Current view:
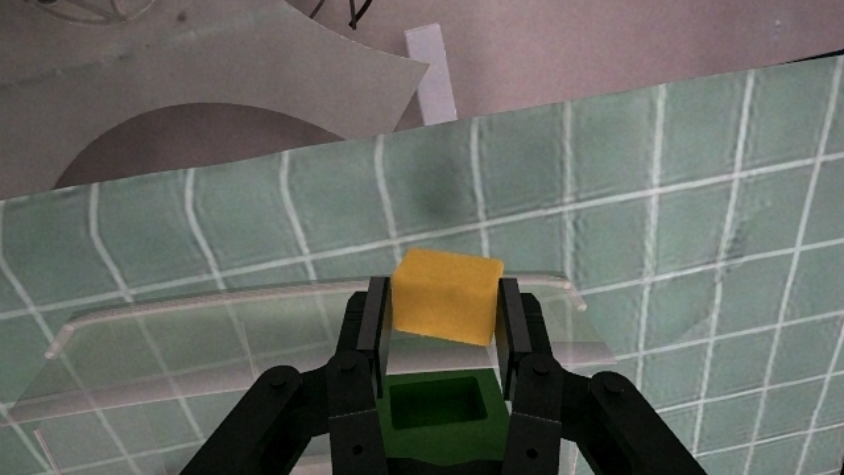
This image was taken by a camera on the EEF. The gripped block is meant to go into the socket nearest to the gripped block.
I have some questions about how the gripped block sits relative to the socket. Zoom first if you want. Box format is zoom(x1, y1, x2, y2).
zoom(320, 185, 610, 475)
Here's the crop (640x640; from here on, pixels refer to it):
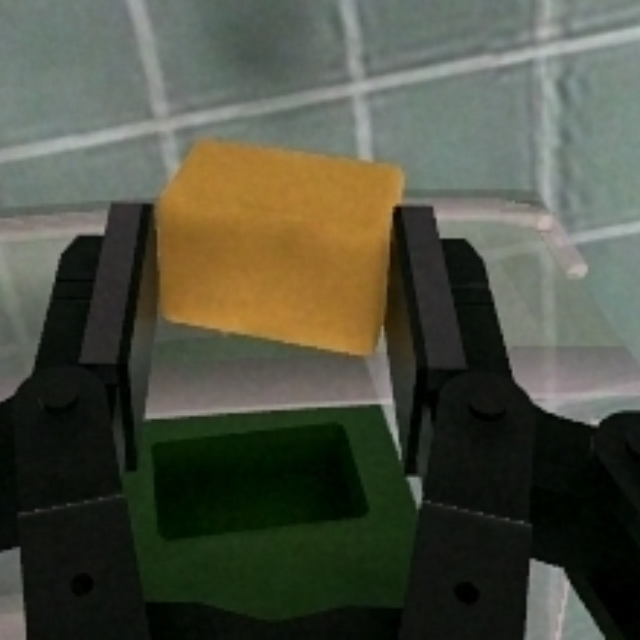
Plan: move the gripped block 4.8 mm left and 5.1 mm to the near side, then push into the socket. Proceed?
No. Roll the gripped block 23.7° counterclockwise, as seen from its tail end. Then make that move, and push it straight in.
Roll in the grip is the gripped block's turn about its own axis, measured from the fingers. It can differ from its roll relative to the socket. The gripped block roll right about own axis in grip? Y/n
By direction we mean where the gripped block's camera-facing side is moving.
no
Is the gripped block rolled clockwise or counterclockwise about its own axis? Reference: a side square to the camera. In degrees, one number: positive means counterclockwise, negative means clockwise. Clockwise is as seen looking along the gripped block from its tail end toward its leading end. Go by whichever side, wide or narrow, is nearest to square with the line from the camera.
-13.5
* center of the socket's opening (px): (256, 477)
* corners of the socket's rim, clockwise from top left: (149, 442), (342, 421), (371, 515), (158, 541)
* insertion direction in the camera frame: [0.03, 0.88, 0.47]
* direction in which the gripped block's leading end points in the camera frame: [0.01, 0.89, 0.46]
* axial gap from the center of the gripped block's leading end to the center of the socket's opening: 35.3 mm
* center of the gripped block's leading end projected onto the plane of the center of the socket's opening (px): (282, 456)
